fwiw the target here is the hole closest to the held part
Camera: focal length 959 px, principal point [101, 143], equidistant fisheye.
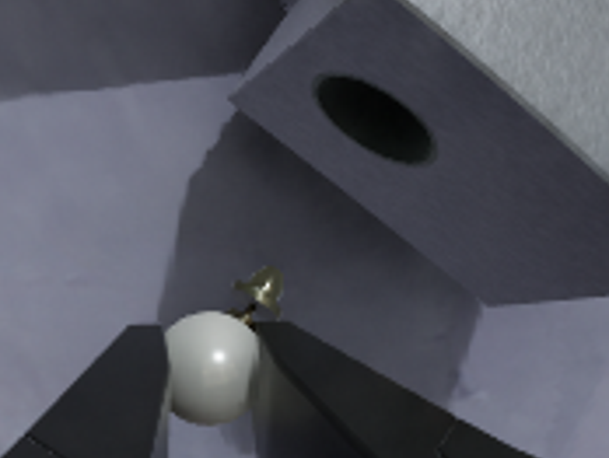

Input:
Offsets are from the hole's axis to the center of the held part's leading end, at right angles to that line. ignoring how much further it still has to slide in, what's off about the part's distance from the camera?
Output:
it's too close
